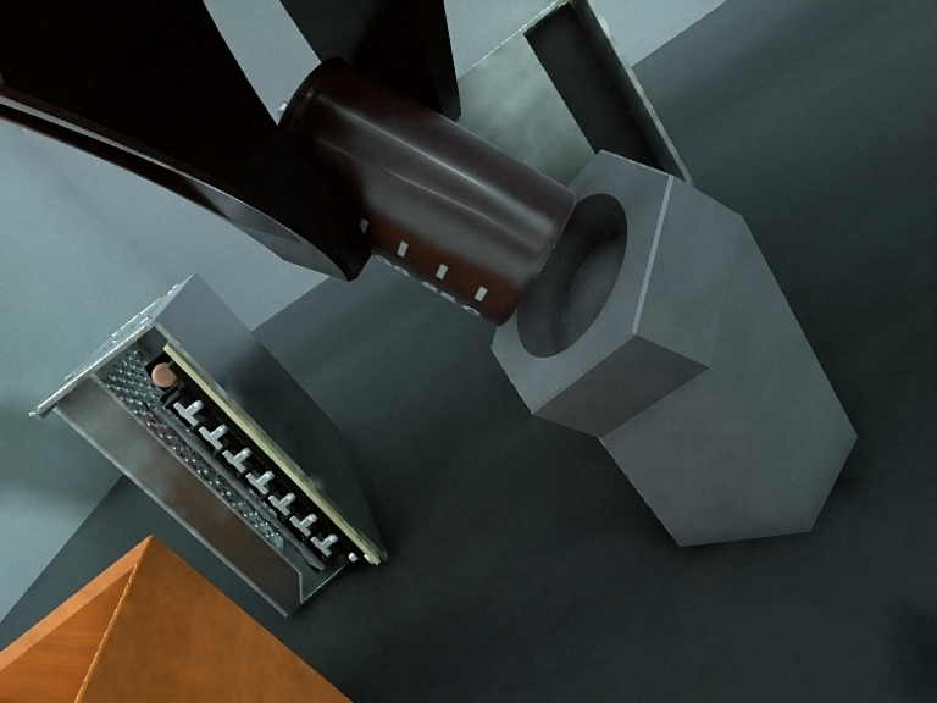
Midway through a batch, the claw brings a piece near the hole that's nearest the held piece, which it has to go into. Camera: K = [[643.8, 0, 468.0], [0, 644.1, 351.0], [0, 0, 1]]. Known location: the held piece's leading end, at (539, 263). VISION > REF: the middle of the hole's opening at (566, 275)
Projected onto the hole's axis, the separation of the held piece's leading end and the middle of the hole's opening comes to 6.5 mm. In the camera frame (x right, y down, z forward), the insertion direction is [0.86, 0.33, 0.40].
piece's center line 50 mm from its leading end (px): (305, 128)
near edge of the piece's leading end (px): (545, 263)
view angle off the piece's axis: 87°
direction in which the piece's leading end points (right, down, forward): [0.87, 0.49, 0.03]
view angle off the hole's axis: 61°
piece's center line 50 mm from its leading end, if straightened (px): (280, 141)
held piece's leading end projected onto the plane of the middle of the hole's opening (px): (566, 276)
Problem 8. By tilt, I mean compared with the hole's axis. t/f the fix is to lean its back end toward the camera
true
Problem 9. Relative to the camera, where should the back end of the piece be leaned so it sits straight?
Toward the camera
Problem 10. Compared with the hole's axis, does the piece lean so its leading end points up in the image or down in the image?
down
